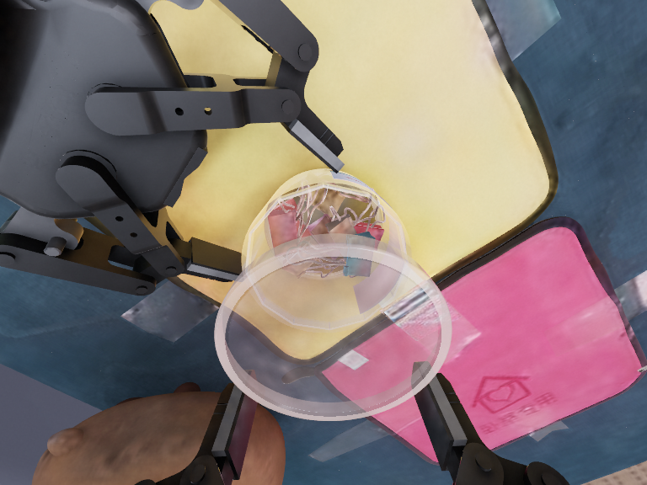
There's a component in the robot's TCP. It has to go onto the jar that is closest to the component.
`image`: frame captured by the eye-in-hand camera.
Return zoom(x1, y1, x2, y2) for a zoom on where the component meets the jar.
zoom(220, 80, 620, 480)
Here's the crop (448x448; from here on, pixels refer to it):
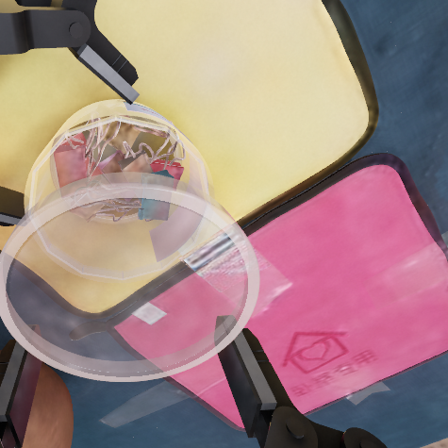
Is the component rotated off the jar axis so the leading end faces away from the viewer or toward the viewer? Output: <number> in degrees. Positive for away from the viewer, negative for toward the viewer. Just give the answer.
0
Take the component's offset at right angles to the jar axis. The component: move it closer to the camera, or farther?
Closer
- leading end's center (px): (126, 284)
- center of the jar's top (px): (120, 210)
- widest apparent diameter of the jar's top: 181 px
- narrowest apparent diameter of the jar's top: 159 px
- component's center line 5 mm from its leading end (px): (126, 293)
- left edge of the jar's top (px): (30, 218)
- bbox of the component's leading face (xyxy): [2, 172, 248, 361]
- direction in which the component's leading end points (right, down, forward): [-0.01, -0.41, 0.91]
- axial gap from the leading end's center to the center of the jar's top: 33.1 mm
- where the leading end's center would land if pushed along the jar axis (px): (121, 236)
